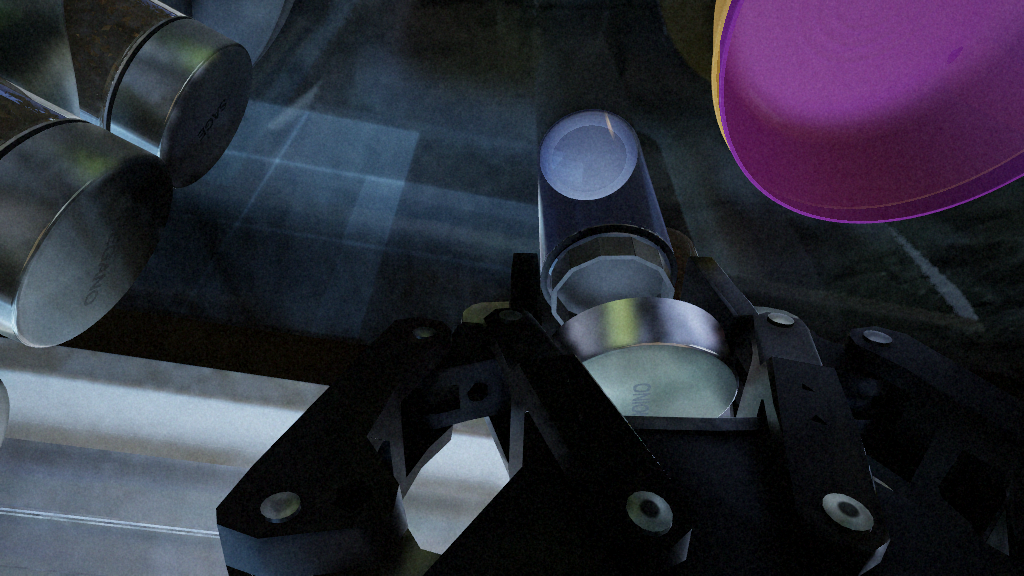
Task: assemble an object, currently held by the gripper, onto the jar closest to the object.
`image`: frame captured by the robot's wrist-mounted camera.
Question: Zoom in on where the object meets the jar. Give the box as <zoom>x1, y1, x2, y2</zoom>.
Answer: <zoom>340, 90, 770, 520</zoom>
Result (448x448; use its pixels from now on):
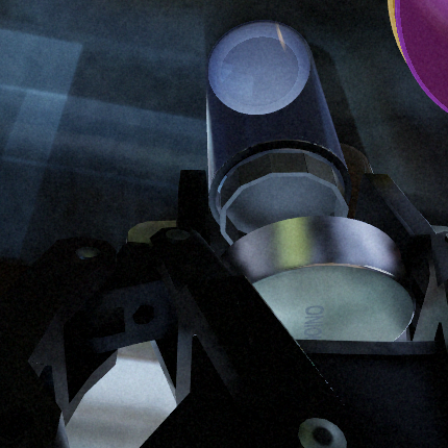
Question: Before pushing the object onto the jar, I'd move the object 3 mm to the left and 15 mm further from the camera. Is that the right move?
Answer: No. Swing the object's tail end 5° nearer to the camera, pivoting on its leading end. Then make that move, and guide it straight on.
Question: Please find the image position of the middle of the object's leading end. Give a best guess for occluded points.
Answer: (304, 276)
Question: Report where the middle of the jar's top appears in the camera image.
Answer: (283, 220)
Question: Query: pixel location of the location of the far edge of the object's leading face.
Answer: (312, 324)
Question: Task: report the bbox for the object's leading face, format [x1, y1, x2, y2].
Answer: [212, 215, 401, 325]
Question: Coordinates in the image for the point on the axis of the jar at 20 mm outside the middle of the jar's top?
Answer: (291, 272)
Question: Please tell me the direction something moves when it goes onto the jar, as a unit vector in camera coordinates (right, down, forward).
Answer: [0.02, -0.68, 0.74]
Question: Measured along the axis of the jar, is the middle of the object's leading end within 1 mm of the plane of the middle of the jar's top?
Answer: no
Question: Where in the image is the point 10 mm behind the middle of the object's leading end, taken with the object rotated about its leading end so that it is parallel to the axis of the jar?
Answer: (311, 311)
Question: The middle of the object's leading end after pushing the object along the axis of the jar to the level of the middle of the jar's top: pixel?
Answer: (287, 181)
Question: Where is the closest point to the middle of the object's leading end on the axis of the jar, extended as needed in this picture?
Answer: (298, 316)
